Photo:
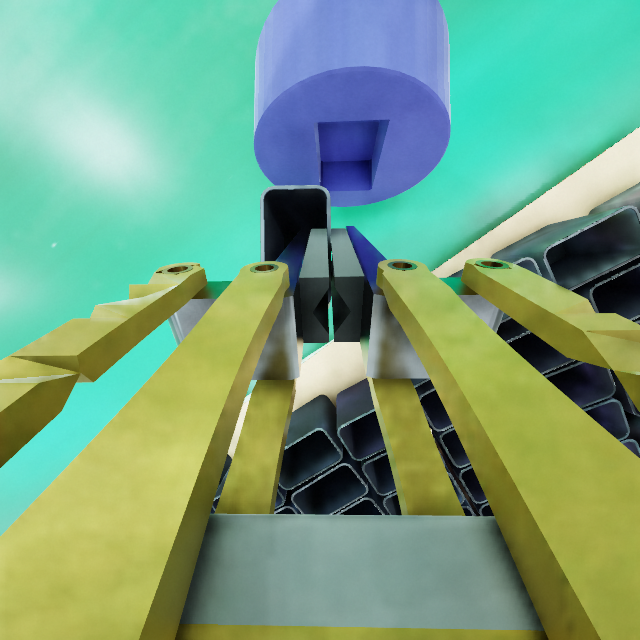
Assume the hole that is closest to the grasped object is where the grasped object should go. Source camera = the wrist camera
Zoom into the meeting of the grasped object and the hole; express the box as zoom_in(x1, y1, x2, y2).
zoom_in(90, 0, 440, 350)
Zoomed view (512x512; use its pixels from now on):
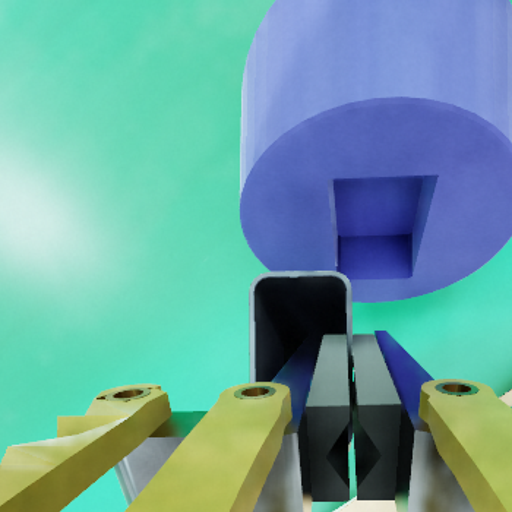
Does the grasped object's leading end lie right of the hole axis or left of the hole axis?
left
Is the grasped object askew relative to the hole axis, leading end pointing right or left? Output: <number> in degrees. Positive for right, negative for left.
-1
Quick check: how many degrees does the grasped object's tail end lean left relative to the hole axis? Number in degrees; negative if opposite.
-1
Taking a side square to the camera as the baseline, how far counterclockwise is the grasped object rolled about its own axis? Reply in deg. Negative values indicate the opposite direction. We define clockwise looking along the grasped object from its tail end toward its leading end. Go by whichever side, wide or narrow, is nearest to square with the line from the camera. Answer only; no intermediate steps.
5
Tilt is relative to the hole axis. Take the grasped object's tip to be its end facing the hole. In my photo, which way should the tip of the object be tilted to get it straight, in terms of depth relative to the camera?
Away from the camera
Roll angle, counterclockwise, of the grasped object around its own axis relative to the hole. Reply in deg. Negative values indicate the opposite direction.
-2
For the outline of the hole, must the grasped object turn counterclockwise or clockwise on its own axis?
counterclockwise
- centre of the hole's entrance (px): (377, 238)
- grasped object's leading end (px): (308, 309)
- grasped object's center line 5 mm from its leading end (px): (308, 323)
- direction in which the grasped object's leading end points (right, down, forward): [-0.01, -1.00, 0.02]
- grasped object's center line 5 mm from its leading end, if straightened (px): (308, 323)
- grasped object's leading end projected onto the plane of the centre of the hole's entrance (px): (309, 237)
